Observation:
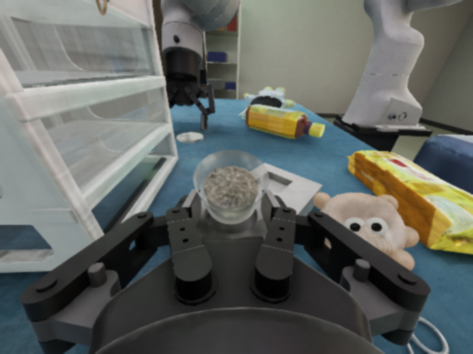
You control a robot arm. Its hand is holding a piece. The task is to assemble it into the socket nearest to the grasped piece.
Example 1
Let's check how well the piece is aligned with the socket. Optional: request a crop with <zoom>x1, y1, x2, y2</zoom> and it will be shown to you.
<zoom>170, 130, 280, 240</zoom>
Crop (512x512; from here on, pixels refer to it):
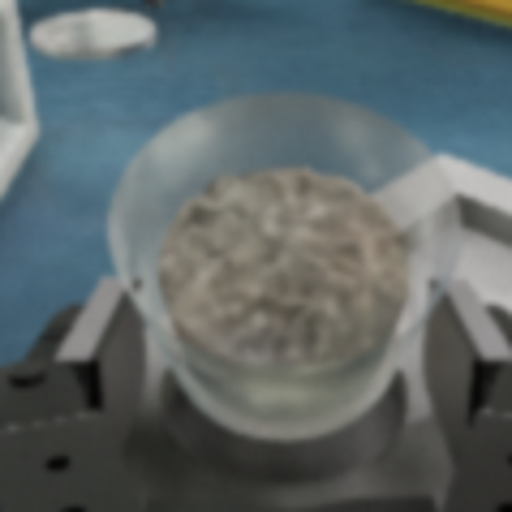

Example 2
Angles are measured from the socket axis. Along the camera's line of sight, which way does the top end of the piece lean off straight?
Toward the camera

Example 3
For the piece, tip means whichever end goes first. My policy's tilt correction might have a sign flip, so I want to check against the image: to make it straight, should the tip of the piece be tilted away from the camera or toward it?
The tip should be tilted toward the camera.

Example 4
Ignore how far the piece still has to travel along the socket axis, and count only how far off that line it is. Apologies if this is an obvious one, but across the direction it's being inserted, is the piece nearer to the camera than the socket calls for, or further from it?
further

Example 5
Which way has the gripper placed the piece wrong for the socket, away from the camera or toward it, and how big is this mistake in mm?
Away from the camera, 6 mm.
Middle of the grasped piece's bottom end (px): (284, 335)
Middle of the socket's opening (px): (284, 385)
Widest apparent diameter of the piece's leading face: 230 px
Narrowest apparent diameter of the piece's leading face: 198 px
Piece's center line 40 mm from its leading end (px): (286, 212)
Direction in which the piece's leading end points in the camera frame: [-0.03, 0.63, 0.77]
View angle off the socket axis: 47°
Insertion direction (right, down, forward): [-0.03, 0.85, 0.52]
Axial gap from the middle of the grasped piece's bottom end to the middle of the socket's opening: 8 mm
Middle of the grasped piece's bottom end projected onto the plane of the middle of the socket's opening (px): (283, 365)
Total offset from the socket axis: 6 mm
